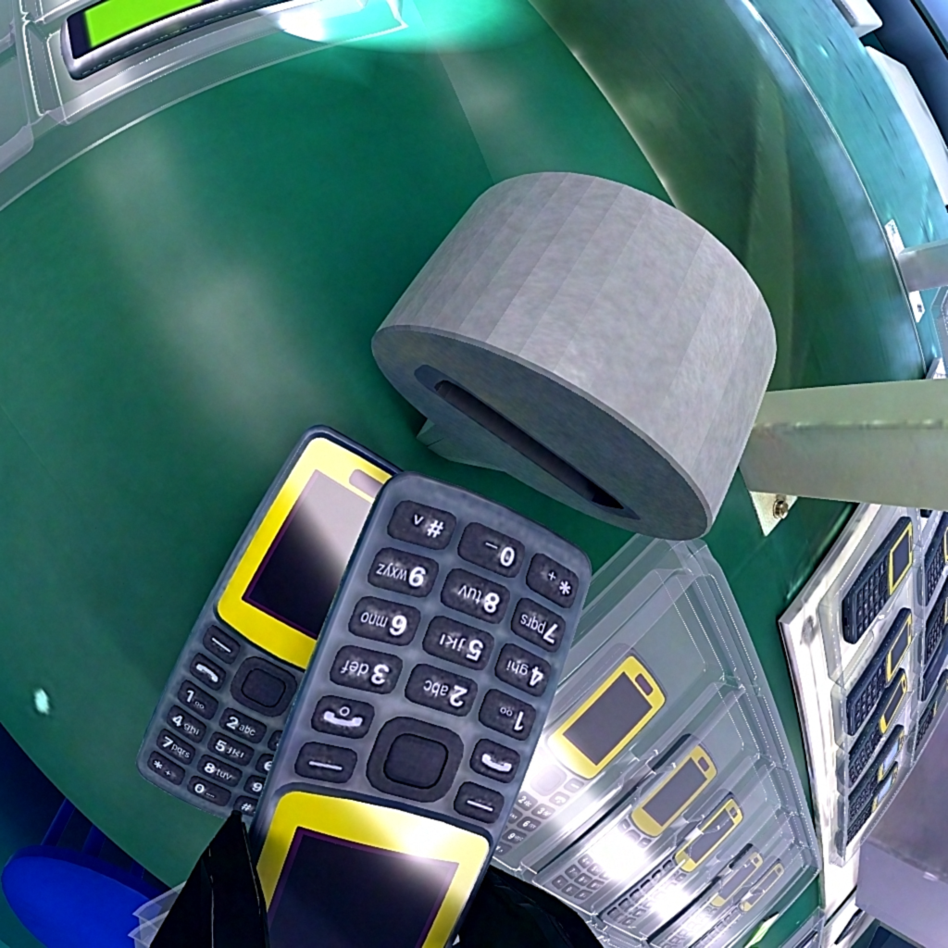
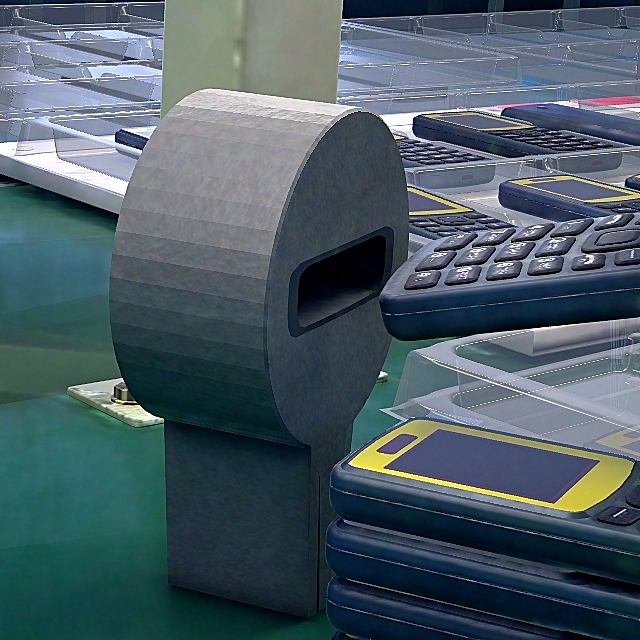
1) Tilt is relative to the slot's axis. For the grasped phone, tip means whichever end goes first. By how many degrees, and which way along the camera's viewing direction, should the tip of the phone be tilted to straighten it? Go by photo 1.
11.2° toward the camera
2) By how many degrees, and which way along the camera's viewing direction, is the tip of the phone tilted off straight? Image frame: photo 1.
11.2° away from the camera
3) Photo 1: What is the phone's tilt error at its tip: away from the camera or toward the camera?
The tip is off by 11.2° away from the camera.
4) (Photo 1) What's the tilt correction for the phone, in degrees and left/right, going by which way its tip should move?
10.4° right
